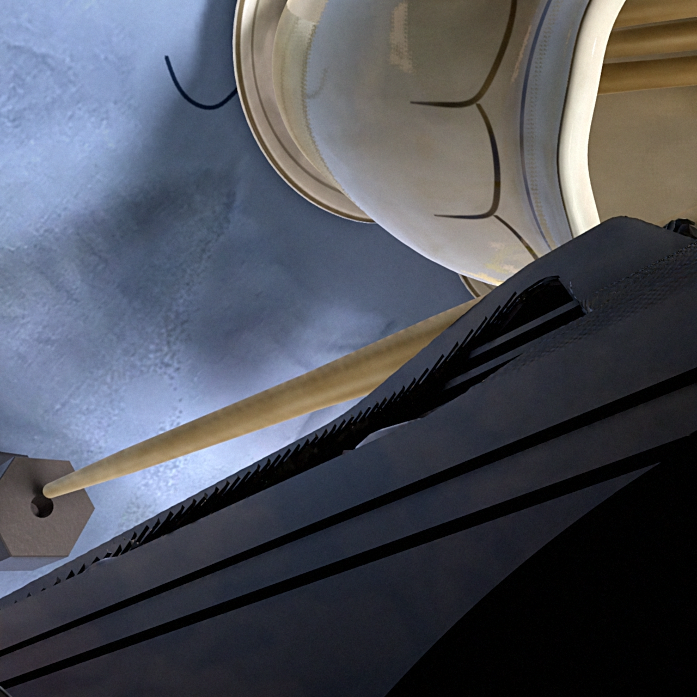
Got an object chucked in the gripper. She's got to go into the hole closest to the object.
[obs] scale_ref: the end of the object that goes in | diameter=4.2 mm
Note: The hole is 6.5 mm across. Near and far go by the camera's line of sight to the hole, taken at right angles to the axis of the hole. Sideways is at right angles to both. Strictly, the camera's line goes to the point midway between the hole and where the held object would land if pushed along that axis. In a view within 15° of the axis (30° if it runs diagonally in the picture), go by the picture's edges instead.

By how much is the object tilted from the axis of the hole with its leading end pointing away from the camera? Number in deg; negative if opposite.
+5

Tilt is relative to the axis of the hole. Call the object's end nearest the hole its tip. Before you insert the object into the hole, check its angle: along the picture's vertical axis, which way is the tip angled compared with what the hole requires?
Up

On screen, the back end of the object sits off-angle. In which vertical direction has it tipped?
Down

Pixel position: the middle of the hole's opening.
[42, 506]

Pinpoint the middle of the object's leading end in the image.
[48, 491]

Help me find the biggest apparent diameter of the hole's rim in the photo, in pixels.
24 px

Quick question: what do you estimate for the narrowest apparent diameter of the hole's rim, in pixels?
23 px

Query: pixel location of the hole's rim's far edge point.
[52, 500]

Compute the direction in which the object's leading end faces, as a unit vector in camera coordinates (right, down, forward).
[-0.63, 0.26, 0.73]

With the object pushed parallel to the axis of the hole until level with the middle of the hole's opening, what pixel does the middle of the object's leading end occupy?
[39, 495]

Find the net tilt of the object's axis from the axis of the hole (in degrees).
6 degrees
